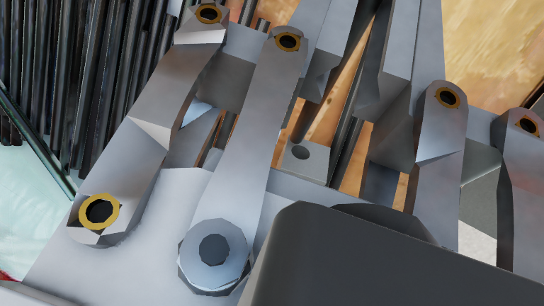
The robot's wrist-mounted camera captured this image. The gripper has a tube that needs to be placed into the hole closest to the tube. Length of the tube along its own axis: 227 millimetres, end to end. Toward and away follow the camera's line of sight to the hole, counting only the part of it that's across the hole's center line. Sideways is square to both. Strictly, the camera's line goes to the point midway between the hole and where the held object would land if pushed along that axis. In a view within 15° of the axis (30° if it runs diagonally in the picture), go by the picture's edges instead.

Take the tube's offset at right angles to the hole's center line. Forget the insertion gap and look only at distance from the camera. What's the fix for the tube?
Move it toward the camera.
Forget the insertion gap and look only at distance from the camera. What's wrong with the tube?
Too far from the camera.
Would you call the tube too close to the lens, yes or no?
No
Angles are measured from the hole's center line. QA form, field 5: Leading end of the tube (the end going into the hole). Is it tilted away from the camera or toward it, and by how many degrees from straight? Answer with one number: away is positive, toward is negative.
21.9°
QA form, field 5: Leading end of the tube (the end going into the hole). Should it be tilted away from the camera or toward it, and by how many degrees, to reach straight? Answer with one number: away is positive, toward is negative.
-21.9°
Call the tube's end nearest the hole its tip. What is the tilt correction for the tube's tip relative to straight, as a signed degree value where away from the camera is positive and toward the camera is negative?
-21.9°
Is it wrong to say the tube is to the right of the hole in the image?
Yes
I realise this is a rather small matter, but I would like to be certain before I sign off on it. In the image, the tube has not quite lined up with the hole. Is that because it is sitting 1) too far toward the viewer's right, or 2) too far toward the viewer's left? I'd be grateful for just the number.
2
